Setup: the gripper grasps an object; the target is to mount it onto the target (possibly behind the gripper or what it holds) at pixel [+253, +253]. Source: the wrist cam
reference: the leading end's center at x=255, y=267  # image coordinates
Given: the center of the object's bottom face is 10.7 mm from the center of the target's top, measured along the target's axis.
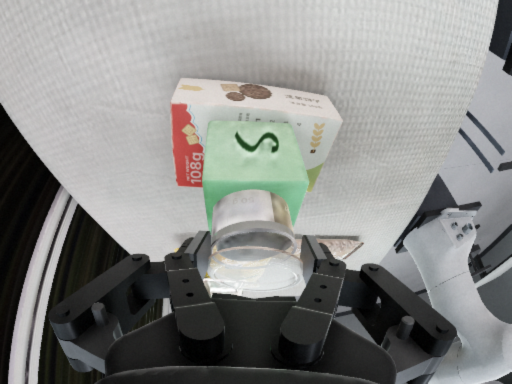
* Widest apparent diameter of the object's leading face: 98 px
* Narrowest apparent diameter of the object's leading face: 37 px
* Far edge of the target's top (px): x=255, y=269
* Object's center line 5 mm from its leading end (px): x=255, y=274
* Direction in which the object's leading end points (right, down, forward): [0.05, -0.77, 0.63]
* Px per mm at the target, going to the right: 1.5
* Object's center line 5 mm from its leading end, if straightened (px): x=256, y=274
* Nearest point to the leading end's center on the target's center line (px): x=254, y=267
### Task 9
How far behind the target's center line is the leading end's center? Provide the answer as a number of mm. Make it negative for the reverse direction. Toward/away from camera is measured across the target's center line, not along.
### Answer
-0.1
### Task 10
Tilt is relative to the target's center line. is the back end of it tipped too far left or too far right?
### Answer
left
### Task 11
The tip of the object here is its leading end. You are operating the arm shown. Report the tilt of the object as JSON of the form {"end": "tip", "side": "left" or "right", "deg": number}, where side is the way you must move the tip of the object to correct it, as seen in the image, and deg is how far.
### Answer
{"end": "tip", "side": "left", "deg": 7.8}
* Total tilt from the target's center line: 7.8°
